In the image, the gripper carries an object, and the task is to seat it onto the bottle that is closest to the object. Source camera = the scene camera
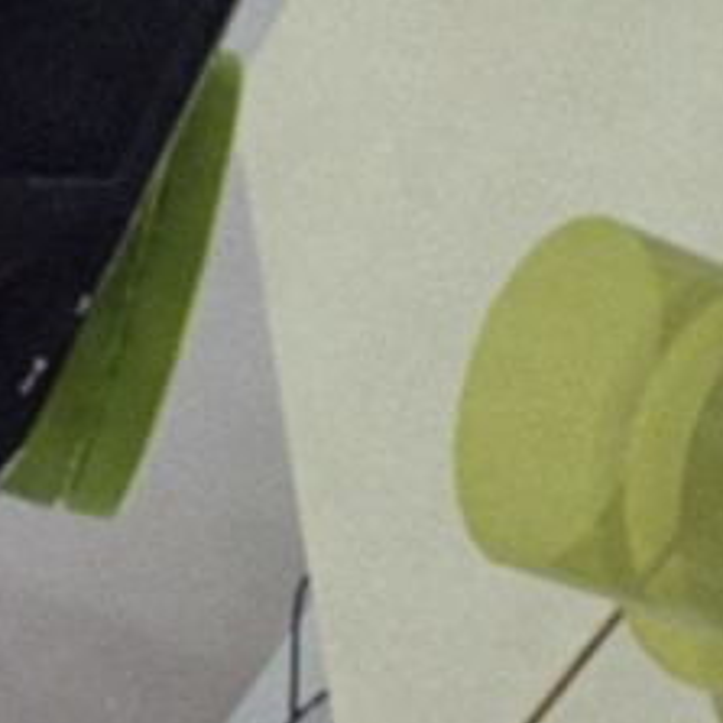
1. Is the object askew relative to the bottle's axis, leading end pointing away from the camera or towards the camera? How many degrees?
12.1° towards
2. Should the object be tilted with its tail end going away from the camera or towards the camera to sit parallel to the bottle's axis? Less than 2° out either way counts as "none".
towards
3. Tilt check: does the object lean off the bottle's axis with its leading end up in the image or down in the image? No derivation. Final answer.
up
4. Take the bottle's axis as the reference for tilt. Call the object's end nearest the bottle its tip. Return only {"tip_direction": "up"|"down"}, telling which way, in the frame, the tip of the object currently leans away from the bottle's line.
{"tip_direction": "up"}
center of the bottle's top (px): [548, 384]
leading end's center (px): [179, 280]
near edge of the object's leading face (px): [201, 295]
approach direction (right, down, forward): [0.87, 0.38, 0.31]
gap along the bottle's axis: 27.1 mm
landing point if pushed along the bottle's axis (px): [540, 409]
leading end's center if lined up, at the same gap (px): [189, 254]
